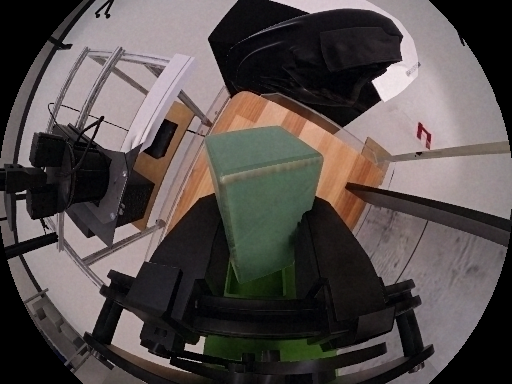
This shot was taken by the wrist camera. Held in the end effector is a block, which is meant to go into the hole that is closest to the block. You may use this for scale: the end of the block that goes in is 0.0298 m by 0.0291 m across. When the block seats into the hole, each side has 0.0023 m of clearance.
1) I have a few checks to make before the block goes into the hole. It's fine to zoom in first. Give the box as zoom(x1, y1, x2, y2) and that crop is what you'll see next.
zoom(110, 80, 360, 330)
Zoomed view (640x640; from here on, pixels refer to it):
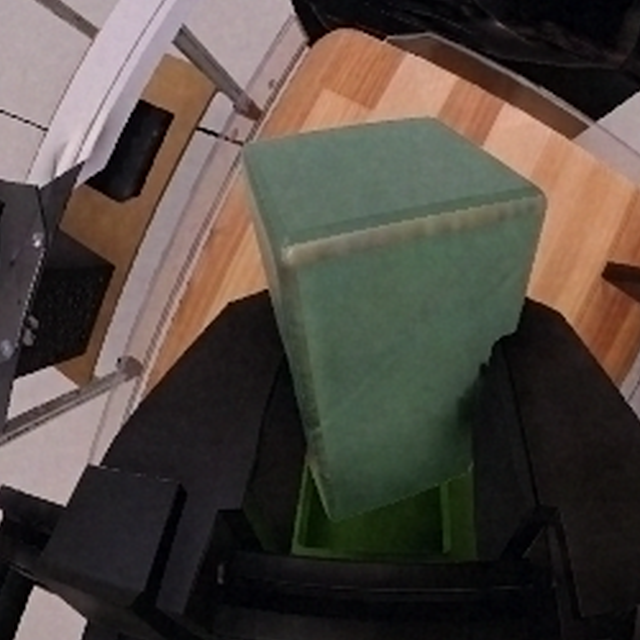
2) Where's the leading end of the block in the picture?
(377, 443)
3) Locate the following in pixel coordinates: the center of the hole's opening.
(376, 487)
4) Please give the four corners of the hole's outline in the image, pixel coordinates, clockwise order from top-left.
(314, 428), (443, 433), (451, 552), (296, 546)
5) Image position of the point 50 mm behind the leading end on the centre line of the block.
(376, 238)
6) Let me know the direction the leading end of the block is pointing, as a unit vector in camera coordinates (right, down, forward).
[0.01, 0.78, 0.63]
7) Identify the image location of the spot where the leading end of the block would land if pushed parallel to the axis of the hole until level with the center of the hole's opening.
(375, 487)
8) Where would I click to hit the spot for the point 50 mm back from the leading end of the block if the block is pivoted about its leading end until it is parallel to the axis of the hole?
(384, 230)
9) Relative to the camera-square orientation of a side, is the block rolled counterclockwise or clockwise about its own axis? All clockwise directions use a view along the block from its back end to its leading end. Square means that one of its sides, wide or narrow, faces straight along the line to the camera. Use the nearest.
Counterclockwise
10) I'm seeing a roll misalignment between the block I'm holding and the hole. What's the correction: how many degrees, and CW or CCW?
23.5° CW
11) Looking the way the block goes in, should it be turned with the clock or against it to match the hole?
With it
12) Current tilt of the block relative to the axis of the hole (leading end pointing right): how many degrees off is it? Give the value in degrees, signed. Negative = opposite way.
1.2
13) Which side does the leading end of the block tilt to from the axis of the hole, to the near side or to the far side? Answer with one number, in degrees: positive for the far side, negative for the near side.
2.6
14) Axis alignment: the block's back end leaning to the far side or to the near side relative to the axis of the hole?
Near side
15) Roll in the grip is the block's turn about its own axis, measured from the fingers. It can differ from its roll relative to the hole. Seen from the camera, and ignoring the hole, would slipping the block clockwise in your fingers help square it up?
Yes
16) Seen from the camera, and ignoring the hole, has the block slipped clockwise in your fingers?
No
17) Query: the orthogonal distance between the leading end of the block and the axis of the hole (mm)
0.3 mm
